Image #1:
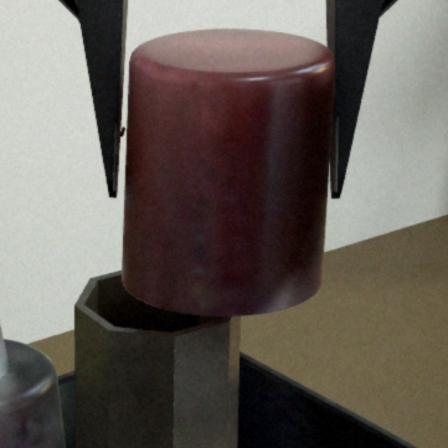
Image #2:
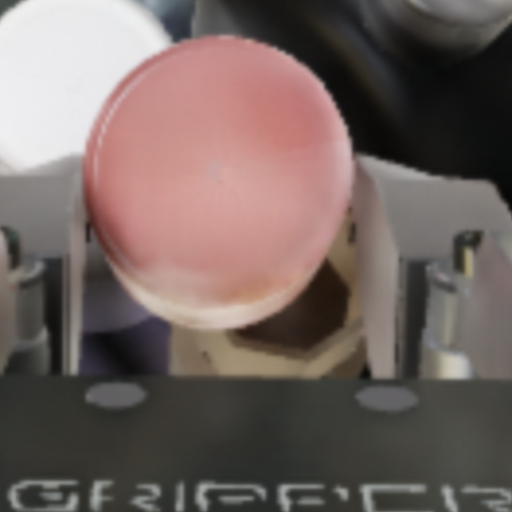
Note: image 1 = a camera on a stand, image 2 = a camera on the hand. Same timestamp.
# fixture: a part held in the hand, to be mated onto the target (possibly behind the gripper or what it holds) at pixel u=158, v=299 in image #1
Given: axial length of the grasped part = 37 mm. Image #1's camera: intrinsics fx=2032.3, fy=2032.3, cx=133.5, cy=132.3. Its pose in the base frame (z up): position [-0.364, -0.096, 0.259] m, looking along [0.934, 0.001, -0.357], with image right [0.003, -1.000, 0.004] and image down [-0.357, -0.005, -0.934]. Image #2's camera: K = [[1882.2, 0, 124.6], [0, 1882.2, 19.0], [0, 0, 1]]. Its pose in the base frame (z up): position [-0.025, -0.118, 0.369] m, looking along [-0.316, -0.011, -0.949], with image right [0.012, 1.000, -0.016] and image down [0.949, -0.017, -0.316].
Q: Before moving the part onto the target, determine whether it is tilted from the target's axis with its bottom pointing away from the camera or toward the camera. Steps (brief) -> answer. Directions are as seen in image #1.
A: If it were straight, the part would be seen about 65° from end-on
It's seen about 70° from end-on
Its back end leans 70 - 65 = 5° away from the camera, so its bottom points toward the camera
So: toward
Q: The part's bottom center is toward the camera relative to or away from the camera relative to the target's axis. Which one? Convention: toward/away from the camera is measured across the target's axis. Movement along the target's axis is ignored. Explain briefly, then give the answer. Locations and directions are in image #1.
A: Bottom at (221, 281), target at (158, 299)
Gap along the axis ≈ 6.0 mm
Pushed straight on, it lands at (221, 316)
Its miss has a component of 16.1 px toward the camera
Scale that way ≈ 2.79 px/mm
Offset = 16.1 / 2.79 = 5.8 mm
So: toward
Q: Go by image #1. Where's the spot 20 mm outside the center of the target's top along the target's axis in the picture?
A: (159, 182)
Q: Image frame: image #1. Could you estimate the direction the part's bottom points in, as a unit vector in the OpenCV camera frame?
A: [-0.01, 0.96, 0.27]
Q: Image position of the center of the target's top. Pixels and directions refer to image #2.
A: (288, 262)
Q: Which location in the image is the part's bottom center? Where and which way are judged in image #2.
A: (215, 209)
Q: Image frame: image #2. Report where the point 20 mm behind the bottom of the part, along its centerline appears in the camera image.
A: (220, 187)
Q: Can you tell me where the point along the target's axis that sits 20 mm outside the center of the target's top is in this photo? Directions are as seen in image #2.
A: (299, 231)
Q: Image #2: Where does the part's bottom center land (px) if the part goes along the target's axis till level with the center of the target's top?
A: (214, 219)
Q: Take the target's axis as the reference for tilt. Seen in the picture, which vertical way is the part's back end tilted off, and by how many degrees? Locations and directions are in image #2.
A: Down, 5°
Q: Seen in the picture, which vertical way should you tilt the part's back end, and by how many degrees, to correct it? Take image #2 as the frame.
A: Up, 5°
